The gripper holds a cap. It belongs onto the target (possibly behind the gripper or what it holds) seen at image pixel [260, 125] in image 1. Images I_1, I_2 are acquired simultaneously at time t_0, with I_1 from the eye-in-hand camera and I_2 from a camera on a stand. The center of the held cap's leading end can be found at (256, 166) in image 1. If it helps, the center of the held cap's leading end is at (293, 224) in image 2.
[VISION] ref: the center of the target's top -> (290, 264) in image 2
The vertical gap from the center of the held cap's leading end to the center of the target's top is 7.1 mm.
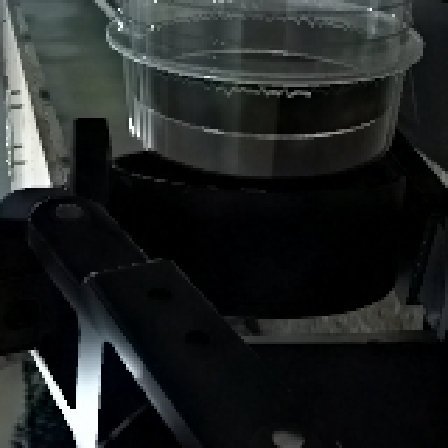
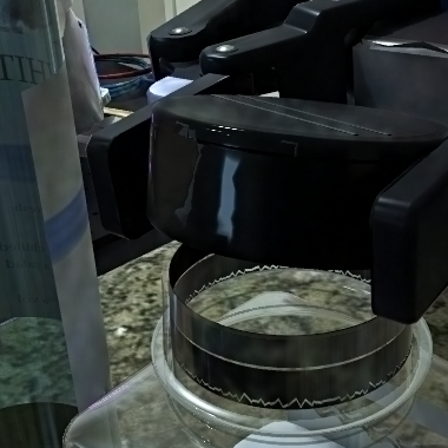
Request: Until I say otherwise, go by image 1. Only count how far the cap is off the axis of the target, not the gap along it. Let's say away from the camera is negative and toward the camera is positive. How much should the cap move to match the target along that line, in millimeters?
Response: -2 mm
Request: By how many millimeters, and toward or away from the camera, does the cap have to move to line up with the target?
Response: 2 mm away from the camera.
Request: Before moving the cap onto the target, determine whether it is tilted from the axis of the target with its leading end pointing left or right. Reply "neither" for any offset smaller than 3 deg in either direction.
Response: neither
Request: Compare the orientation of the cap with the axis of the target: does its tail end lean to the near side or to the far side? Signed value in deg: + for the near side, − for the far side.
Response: 15.3
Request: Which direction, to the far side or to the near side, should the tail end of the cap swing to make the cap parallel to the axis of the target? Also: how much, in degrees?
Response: far side, 15.3 deg
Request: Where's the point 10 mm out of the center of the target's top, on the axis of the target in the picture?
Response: (257, 175)
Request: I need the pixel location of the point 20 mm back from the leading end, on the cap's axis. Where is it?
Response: (249, 272)
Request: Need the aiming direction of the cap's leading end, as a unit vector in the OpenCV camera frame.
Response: [0.03, -1.00, -0.06]
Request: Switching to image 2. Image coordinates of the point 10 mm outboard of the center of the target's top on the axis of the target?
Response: (289, 217)
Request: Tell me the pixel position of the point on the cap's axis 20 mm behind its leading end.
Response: (304, 117)
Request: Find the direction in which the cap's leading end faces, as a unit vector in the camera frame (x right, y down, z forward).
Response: [-0.09, 0.94, 0.32]
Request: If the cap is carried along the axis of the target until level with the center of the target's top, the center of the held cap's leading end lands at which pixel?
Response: (293, 257)
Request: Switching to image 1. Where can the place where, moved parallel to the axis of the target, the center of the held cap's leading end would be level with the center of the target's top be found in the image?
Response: (258, 129)
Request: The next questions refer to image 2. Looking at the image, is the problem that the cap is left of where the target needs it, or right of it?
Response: It's right of it.
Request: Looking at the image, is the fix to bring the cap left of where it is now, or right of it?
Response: The fix is to bring it left.
